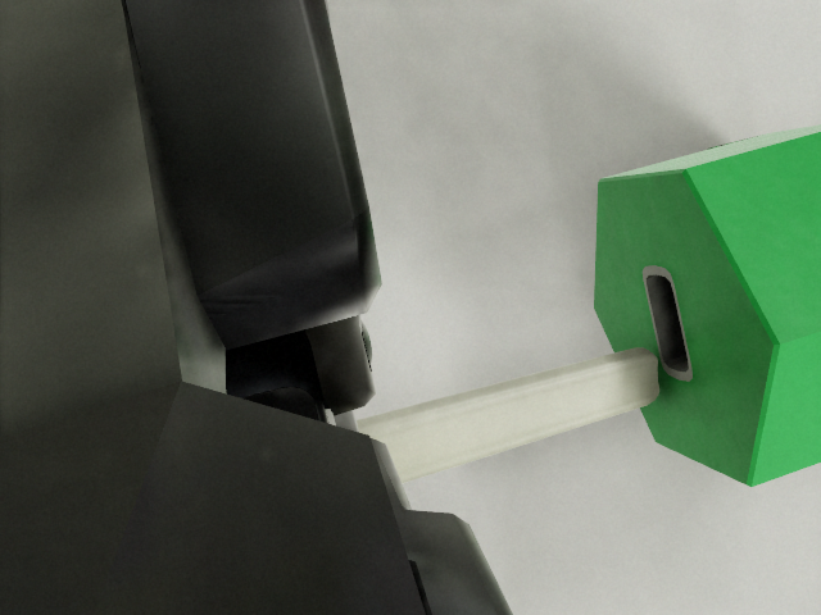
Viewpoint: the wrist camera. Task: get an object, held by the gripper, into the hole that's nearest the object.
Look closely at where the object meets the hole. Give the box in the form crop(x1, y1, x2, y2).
crop(520, 230, 800, 510)
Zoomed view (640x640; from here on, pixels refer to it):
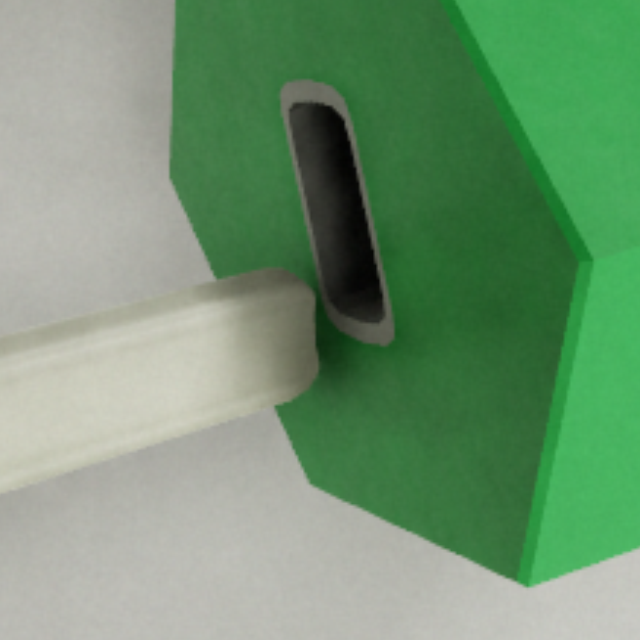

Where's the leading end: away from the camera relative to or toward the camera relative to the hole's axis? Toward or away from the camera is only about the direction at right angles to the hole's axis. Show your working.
Leading end at (309, 325), hole at (336, 212)
Gap along the axis ≈ 0.6 mm
Pushed straight in, it lands at (316, 323)
Its miss has a component of 55.1 px away from the camera
Scale that way ≈ 6.16 px/mm
Offset = 55.1 / 6.16 = 8.9 mm
Answer: away

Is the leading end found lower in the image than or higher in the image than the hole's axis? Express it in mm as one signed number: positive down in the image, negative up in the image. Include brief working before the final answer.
Leading end at (309, 325), hole at (336, 212)
Gap along the axis ≈ 0.6 mm
Pushed straight in, it lands at (316, 323)
Its miss has a component of 100.0 px down in the image
Scale that way ≈ 13.94 px/mm
Offset = 100.0 / 13.94 = 7.2 mm
Answer: 7.2

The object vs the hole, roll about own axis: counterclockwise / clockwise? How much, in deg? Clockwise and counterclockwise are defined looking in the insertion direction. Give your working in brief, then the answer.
Across its leading end, its midline runs from (306, 267) to (312, 382)
Matched to the hole, that would run from (297, 262) to (321, 388)
So it's rolled about 16° clockwise
Answer: clockwise, 16°

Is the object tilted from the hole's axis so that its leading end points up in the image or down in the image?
down

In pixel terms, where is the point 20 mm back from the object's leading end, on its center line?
(62, 398)

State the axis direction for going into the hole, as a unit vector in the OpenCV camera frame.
[0.94, -0.27, 0.20]

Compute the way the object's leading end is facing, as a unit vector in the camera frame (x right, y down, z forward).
[0.95, -0.25, 0.20]

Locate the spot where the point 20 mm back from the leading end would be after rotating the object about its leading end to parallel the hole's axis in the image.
(64, 405)
